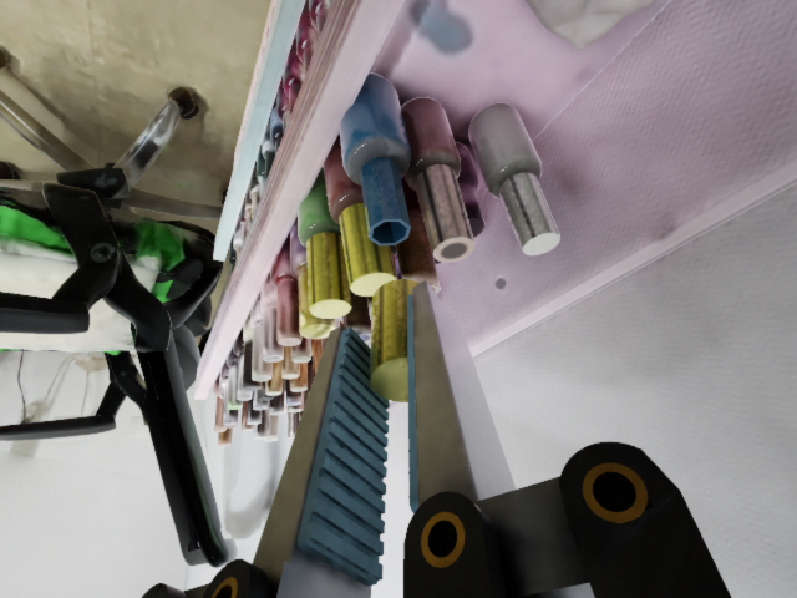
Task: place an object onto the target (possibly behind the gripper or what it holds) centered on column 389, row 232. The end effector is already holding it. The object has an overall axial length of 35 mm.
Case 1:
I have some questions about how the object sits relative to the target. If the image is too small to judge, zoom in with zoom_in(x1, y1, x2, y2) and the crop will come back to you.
zoom_in(290, 170, 570, 450)
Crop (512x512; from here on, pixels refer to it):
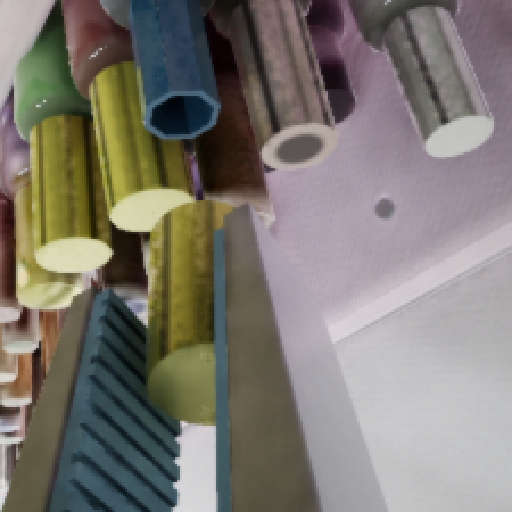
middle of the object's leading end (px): (203, 242)
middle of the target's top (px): (181, 116)
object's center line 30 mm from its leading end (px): (211, 362)
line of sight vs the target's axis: 52 degrees
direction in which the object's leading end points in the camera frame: [-0.03, -0.63, 0.77]
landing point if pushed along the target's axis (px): (185, 135)
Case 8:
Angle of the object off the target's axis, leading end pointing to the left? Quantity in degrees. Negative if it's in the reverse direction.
-4
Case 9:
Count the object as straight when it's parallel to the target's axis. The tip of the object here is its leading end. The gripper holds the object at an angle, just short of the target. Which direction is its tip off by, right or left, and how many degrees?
Right, 4 degrees
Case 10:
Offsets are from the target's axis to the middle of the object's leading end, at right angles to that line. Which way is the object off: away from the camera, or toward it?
away
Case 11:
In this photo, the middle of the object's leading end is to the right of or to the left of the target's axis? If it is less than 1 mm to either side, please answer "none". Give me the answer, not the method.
none
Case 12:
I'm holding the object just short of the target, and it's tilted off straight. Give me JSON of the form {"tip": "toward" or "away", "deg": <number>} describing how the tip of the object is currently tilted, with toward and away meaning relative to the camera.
{"tip": "away", "deg": 22}
